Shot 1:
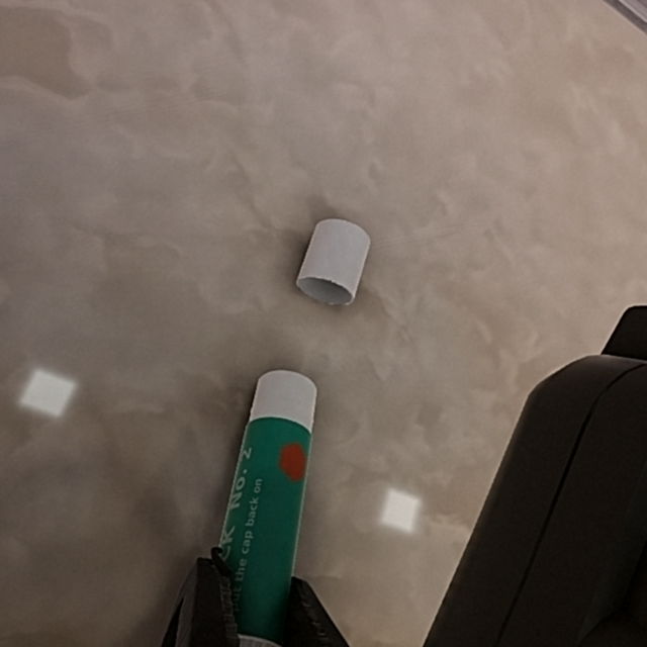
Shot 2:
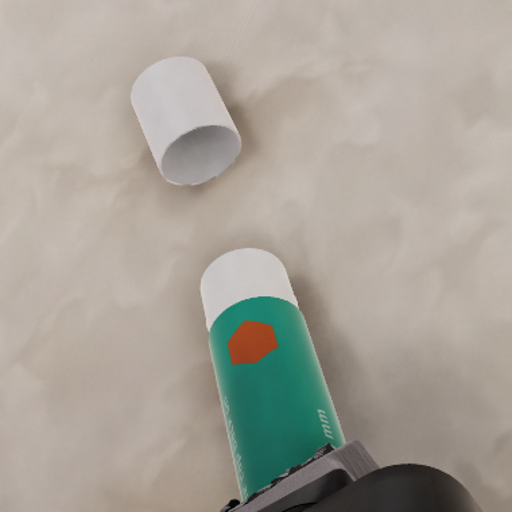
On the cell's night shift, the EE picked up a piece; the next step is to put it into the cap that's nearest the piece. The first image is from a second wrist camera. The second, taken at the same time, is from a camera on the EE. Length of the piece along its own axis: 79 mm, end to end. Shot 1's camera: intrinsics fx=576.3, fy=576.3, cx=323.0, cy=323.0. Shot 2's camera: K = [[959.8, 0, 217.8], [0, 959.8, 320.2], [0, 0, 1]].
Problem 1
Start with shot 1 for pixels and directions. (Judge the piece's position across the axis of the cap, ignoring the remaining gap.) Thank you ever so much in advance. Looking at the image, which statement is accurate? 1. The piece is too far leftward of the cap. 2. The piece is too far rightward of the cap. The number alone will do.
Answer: 1
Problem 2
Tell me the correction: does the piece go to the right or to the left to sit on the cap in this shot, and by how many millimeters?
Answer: To the right, 1.9 millimeters
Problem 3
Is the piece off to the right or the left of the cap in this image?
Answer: The left
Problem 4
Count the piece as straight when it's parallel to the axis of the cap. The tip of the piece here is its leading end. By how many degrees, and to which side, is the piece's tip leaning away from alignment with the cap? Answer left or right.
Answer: 6.8 degrees, left
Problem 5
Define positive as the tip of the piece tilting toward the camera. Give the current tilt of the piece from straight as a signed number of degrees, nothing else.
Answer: -19.6
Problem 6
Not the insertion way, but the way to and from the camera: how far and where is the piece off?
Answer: 2.2 mm too close to the camera
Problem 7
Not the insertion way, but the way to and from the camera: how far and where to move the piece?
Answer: 2.2 mm farther from the camera
